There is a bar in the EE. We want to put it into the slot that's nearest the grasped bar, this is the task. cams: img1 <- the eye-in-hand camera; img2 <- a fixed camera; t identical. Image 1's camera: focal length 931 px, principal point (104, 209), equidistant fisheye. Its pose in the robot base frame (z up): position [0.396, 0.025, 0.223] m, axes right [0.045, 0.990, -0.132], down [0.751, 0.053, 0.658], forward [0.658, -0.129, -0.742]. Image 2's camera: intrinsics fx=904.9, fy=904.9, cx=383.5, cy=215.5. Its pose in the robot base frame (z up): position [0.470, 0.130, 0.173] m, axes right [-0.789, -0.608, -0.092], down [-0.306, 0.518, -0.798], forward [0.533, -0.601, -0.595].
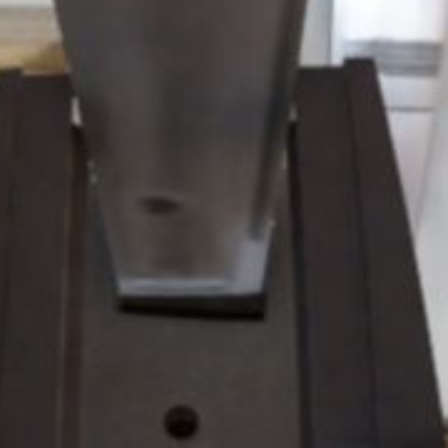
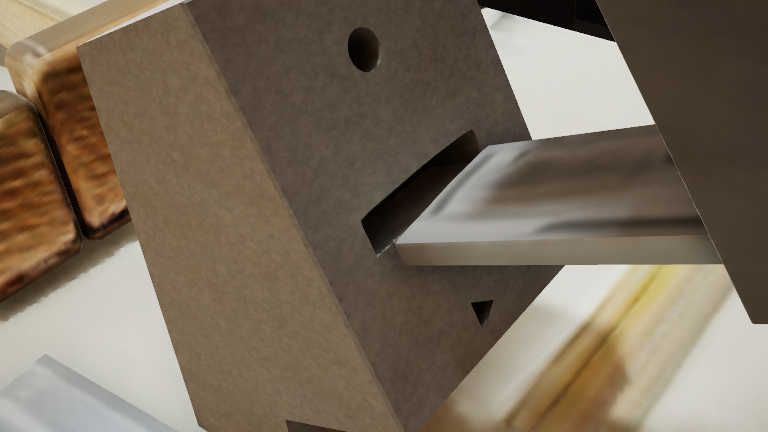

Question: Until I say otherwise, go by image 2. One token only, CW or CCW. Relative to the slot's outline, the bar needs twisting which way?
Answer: CW

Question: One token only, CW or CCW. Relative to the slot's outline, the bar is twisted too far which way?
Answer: CCW

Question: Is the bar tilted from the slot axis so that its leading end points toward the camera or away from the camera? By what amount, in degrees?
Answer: 0°

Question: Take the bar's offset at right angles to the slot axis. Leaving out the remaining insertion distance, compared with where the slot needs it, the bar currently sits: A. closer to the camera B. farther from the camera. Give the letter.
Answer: B

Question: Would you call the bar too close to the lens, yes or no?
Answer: No

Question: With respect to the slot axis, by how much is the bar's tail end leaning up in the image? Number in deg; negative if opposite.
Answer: 0

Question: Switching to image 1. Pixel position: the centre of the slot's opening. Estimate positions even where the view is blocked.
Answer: (190, 302)

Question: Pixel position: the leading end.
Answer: (190, 283)

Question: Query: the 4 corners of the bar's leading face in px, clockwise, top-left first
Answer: (119, 274), (260, 272), (261, 292), (119, 294)

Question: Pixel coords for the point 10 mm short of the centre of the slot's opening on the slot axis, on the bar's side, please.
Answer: (190, 288)

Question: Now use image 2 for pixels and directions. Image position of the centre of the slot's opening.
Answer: (426, 187)

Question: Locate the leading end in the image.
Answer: (448, 201)

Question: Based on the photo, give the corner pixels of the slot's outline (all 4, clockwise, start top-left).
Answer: (358, 218), (471, 125), (486, 160), (377, 257)

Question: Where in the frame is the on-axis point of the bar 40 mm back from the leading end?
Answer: (636, 187)

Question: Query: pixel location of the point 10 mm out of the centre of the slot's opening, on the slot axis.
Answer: (466, 183)

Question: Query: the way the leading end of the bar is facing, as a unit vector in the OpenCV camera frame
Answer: [-0.68, 0.04, 0.73]

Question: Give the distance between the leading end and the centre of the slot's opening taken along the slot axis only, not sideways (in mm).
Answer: 4 mm

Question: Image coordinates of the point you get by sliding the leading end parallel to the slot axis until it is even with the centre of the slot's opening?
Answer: (435, 202)

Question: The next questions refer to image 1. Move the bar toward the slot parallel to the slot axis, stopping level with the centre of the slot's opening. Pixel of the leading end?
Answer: (190, 288)
